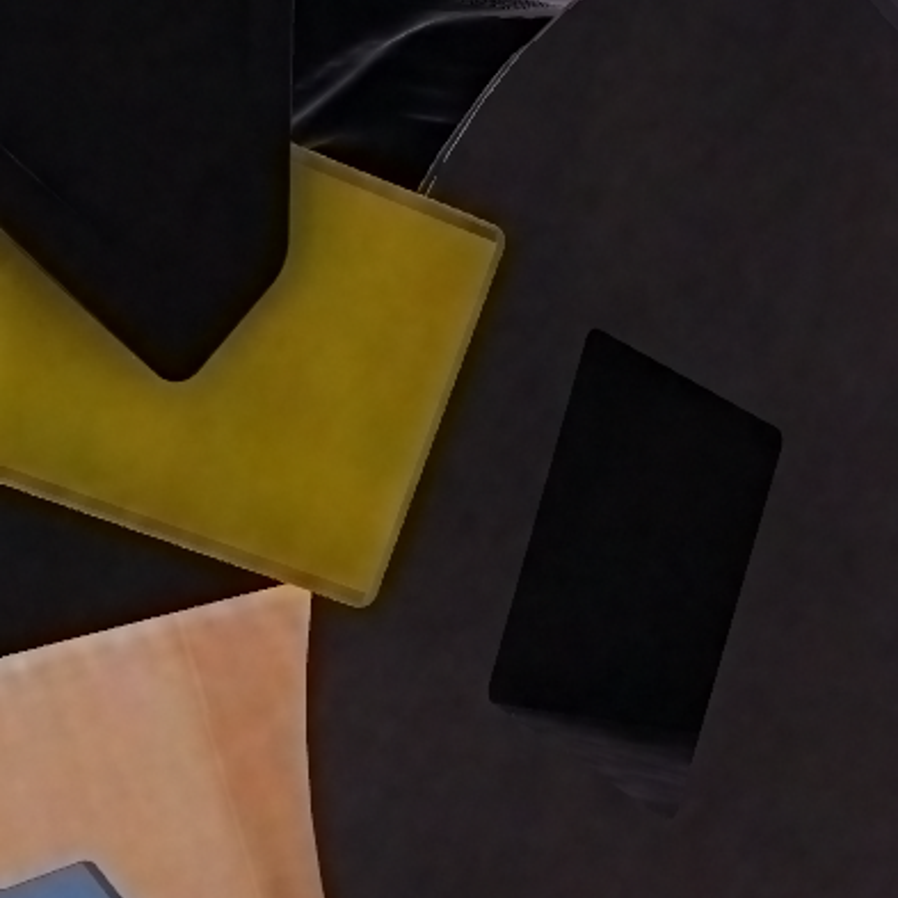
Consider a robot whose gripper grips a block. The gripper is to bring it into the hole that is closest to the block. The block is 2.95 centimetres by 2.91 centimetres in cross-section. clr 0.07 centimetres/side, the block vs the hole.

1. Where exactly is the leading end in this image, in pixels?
(347, 388)

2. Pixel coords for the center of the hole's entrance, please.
(631, 569)

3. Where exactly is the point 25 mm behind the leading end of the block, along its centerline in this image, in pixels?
(64, 282)

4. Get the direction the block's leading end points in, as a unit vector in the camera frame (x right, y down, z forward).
[0.72, 0.27, 0.63]

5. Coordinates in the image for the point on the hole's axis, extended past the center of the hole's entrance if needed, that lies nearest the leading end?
(349, 523)

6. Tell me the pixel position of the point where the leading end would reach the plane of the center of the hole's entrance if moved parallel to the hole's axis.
(627, 438)

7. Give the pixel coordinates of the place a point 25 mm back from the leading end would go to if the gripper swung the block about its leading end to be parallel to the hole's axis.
(44, 334)

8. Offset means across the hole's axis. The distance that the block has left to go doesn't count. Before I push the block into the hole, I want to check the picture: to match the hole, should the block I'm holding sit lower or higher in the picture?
lower

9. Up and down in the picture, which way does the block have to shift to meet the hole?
Down

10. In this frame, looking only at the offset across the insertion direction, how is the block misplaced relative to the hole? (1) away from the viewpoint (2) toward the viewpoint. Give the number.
1

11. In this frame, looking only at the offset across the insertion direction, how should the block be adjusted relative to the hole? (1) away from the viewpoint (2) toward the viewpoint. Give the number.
2

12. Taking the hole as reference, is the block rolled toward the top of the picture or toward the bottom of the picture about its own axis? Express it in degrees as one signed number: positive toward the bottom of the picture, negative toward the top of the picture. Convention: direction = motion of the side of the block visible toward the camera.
-6

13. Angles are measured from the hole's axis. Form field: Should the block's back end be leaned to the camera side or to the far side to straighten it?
The back end should be leaned 3° to the far side.

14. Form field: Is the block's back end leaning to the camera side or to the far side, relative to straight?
The back end leans 3° to the camera side.

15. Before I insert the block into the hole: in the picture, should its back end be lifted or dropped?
Dropped

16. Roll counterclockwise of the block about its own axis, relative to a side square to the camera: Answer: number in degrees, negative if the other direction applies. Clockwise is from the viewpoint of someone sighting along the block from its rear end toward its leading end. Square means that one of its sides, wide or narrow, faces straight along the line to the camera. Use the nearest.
1
